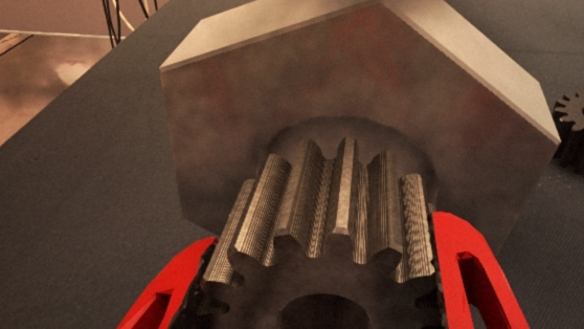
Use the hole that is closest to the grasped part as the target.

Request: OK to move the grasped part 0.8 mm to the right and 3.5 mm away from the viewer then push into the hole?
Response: No. Swing the grasped part's rear end 3.0 degrees to the left and 10.2 degrees away from the viewer, pivoting on its leading end. Then make that move, and push it straight in.
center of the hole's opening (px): (346, 186)
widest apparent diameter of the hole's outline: 183 px
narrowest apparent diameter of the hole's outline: 126 px
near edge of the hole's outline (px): (359, 116)
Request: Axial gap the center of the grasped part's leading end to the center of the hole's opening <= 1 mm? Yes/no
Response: no
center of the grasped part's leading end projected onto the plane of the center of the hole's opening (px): (345, 175)
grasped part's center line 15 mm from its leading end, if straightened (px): (324, 283)
